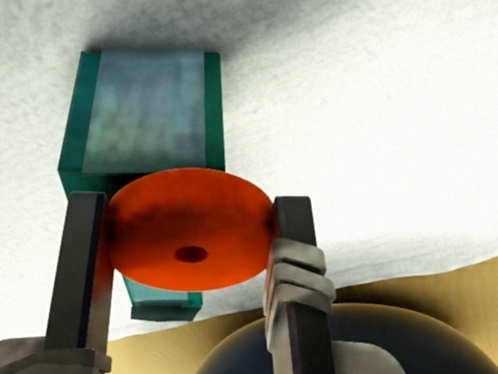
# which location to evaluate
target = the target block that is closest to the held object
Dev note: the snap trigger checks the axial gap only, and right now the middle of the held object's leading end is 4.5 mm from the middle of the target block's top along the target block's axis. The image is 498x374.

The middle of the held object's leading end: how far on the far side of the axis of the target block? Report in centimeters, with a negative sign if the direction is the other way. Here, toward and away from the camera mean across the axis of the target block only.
-0.41

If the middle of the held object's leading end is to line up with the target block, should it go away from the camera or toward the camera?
Away

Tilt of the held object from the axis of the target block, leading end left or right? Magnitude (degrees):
0.7° left

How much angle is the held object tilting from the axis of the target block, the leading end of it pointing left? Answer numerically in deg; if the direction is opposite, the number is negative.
+0.7

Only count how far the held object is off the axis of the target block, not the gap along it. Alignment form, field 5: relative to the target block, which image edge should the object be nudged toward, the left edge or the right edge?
Left edge

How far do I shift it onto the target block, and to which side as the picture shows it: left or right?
9.9 mm to the left

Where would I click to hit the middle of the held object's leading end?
(191, 216)

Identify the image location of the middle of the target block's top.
(146, 208)

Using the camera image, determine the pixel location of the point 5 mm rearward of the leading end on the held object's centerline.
(191, 237)

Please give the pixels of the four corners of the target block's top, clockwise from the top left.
(57, 172), (225, 171), (221, 238), (79, 239)

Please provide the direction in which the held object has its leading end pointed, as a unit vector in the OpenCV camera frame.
[-0.02, -0.77, 0.64]

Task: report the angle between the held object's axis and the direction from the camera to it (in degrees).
57.0

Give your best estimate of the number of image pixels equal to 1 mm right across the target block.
4.5

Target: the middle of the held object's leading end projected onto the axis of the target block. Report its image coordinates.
(144, 225)

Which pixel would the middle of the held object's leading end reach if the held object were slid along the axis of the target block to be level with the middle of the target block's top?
(191, 199)
